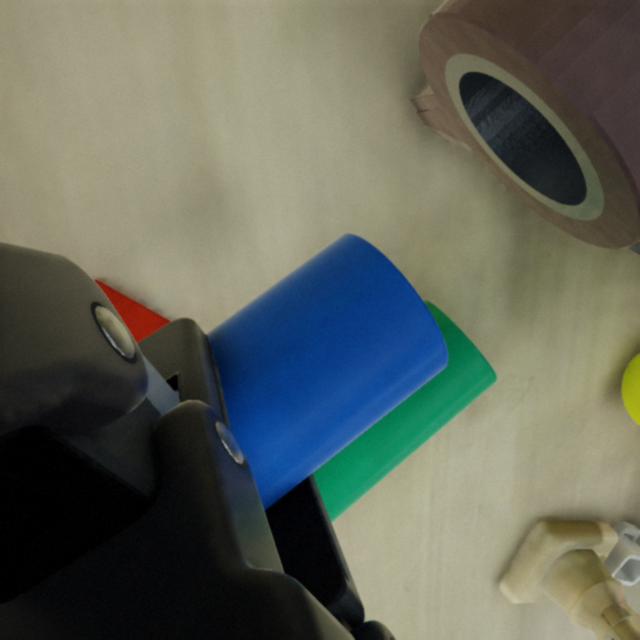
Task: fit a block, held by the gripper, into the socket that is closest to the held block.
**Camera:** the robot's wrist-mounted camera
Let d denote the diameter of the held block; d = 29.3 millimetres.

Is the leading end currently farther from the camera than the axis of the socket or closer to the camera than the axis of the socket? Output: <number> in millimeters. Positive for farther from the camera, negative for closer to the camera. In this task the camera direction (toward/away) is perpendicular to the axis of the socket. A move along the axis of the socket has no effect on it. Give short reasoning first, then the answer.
Leading end at (394, 299), socket at (519, 141)
Gap along the axis ≈ 36.3 mm
Pushed straight in, it lands at (549, 156)
Its miss has a component of 11.1 px closer to the camera
Scale that way ≈ 2.02 px/mm
Offset = 11.1 / 2.02 = 5.5 mm
Answer: -5.5
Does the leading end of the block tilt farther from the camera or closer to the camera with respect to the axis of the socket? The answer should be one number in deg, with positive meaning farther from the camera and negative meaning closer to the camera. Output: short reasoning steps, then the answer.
If it were straight, the block would be seen about 88° from end-on
It's seen about 75° from end-on
Its rear end leans 88 - 75 = 13° closer to the camera, so its leading end points farther from the camera
Answer: 13
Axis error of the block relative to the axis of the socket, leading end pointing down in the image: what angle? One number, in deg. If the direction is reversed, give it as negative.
6
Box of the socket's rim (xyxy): [458, 71, 586, 205]
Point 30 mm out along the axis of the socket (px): (397, 255)
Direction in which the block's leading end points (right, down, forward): [0.79, -0.59, 0.15]
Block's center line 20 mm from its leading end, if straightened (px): (311, 376)
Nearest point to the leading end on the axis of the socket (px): (372, 278)
